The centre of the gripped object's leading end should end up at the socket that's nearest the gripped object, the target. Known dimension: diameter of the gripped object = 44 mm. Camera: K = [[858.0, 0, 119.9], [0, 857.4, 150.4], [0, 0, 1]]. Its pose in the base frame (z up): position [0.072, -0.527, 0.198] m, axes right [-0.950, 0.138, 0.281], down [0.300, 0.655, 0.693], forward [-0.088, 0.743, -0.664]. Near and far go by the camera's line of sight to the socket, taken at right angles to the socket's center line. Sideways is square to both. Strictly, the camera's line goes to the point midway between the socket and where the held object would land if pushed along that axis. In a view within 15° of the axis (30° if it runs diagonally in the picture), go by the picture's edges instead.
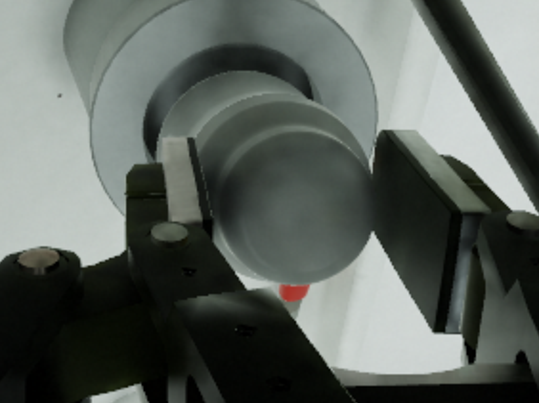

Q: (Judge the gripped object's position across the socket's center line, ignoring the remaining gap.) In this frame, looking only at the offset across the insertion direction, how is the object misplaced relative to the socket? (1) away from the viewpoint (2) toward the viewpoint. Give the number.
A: 1
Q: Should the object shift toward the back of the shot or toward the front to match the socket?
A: Toward the front
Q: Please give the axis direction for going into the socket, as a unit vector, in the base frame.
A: [-0.17, 0.43, -0.89]
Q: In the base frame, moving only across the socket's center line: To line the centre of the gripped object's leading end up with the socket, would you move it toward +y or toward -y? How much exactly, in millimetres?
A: -y, 3.5 mm
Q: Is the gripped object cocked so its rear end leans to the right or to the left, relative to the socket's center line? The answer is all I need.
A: right
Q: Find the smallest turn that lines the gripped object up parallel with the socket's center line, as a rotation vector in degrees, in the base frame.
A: [-14, 2, 3]
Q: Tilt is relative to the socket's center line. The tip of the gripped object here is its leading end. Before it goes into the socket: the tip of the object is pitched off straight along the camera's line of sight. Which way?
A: Away from the lens
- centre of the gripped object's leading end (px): (241, 155)
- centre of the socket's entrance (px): (233, 132)
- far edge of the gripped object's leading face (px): (274, 231)
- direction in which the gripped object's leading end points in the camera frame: [-0.02, -0.14, 0.99]
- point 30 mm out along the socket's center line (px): (253, 178)
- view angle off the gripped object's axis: 12 deg
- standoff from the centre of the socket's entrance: 7.1 mm
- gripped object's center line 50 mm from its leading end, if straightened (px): (279, 250)
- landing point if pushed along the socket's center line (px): (236, 145)
